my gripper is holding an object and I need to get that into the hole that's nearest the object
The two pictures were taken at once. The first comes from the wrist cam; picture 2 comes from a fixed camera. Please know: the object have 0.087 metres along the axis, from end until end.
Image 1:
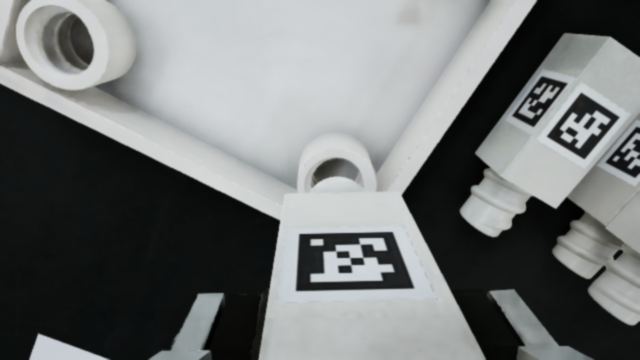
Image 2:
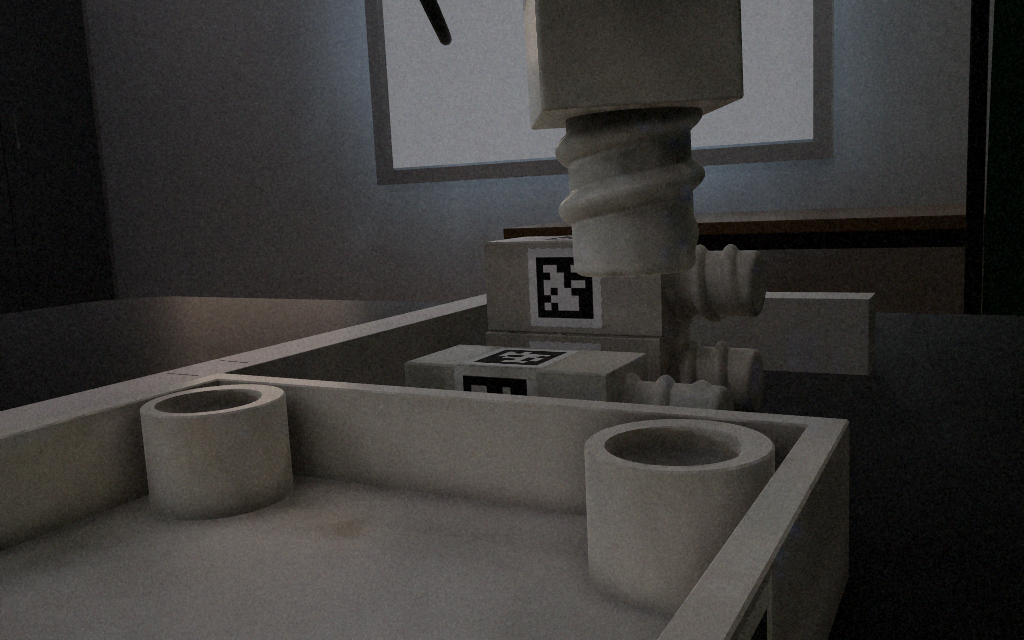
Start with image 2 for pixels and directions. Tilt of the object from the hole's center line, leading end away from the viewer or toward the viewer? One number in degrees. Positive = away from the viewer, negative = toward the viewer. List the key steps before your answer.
If it were straight, the object would be seen about 85° from end-on
It's seen about 86° from end-on
Its tail end leans 86 - 85 = 1° away from the viewer, so its leading end points toward the viewer
Final answer: -1
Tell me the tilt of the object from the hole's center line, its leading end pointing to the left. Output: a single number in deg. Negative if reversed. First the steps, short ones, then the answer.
Leading end at [634, 272]
30 mm back along its center line: [625, 88]
If it were straight, that would be at [629, 88]
The difference has a component of 3.7 px to the left
At about 6.22 px/mm, that's 3.7 / 6.22 = 0.6 mm
Its tail end leans asin(0.6 / 30) = 1° that way, so its leading end points to the right
Final answer: -1
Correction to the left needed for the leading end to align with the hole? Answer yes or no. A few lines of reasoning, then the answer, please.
Leading end at [634, 272], hole at [673, 444]
Gap along the axis ≈ 30.1 mm
Pushed straight in, it lands at [639, 446]
Its miss has a component of 33.6 px to the left
Scale that way ≈ 5.88 px/mm
Offset = 33.6 / 5.88 = 5.7 mm
Final answer: No
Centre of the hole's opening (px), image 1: [334, 185]
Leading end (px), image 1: [336, 203]
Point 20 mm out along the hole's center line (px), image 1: [336, 206]
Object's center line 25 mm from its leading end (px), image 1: [341, 241]
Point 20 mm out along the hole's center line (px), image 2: [670, 329]
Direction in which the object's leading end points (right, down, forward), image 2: [0.07, 0.99, 0.12]
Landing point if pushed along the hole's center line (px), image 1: [333, 171]
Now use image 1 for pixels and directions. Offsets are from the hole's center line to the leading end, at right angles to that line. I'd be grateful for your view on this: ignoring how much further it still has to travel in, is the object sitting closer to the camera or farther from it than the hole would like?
closer
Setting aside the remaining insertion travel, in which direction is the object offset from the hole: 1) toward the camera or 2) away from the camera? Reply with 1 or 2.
1
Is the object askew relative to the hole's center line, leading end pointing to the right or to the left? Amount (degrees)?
1 degree left
